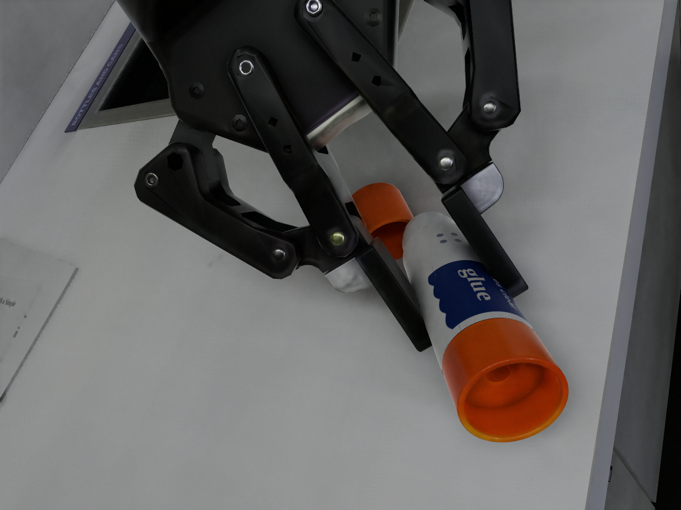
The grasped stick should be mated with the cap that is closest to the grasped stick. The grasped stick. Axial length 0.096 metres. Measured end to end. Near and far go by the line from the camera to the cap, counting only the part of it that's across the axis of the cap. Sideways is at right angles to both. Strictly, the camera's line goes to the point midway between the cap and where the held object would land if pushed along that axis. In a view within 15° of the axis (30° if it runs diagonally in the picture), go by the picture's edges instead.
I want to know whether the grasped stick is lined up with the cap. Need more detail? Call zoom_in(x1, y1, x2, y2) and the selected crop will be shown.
zoom_in(260, 150, 610, 500)
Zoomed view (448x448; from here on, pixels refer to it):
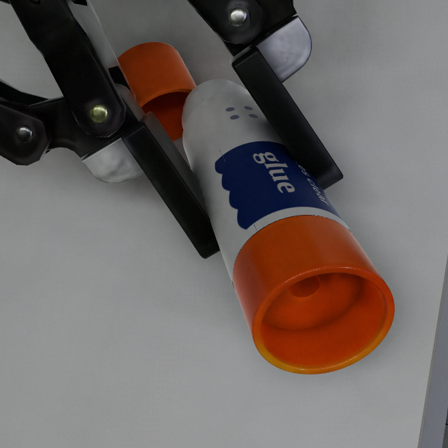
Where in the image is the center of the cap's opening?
[166, 118]
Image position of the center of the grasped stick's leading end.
[215, 109]
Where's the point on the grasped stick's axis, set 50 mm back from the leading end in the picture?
[258, 193]
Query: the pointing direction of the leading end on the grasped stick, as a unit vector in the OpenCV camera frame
[-0.06, -0.45, 0.89]
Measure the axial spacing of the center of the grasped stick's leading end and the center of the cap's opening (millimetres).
6.9 mm
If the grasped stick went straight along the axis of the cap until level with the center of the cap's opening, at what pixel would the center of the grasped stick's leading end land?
[207, 94]
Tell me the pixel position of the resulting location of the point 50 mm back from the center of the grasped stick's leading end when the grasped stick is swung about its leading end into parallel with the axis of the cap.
[286, 240]
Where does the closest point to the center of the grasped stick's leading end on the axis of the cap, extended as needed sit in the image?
[173, 133]
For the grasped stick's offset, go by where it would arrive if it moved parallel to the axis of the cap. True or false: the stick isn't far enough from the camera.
True
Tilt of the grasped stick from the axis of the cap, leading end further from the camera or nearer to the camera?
further
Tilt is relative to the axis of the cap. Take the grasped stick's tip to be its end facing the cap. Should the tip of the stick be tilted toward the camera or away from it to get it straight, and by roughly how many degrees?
Toward the camera, 25°
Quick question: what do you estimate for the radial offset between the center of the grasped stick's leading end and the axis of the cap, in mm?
15.5 mm
